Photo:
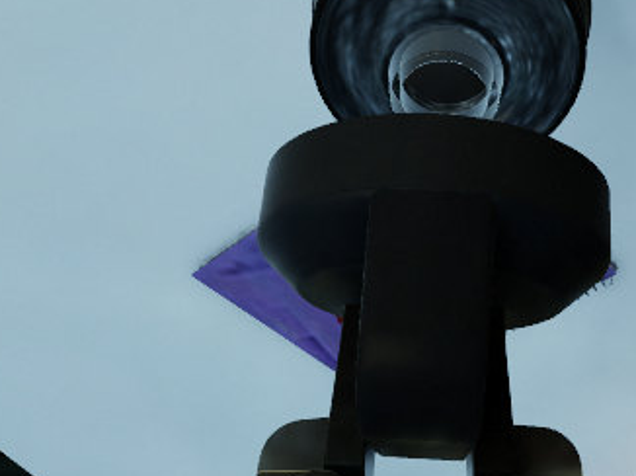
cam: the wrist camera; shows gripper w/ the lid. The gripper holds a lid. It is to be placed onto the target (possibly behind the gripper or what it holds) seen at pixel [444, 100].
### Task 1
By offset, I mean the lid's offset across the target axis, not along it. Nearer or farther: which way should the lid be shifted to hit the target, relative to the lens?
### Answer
Nearer

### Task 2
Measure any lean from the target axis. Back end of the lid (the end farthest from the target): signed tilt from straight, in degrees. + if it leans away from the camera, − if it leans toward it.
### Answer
26°

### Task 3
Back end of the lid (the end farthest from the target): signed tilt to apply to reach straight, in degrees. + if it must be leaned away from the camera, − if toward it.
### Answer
-26°
